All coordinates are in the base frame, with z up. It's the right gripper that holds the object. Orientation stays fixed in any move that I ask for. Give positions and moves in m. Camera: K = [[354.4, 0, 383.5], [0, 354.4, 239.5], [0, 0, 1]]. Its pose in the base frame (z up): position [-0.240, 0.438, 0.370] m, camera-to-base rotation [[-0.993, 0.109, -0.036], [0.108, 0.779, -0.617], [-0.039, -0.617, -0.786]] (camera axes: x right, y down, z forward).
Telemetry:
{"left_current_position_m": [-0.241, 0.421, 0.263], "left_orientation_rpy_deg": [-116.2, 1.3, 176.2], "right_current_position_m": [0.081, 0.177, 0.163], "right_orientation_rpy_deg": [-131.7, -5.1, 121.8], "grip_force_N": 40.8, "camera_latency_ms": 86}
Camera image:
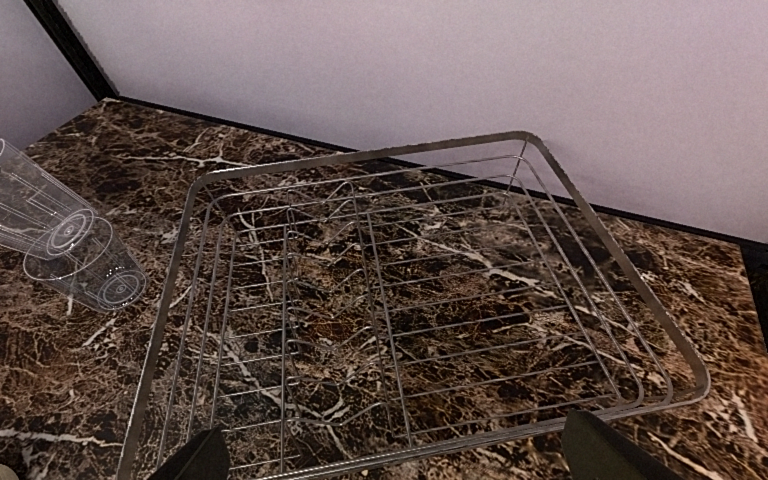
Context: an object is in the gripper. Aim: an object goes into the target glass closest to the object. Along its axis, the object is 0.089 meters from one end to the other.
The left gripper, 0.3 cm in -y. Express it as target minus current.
[0.000, -0.003, 0.000]
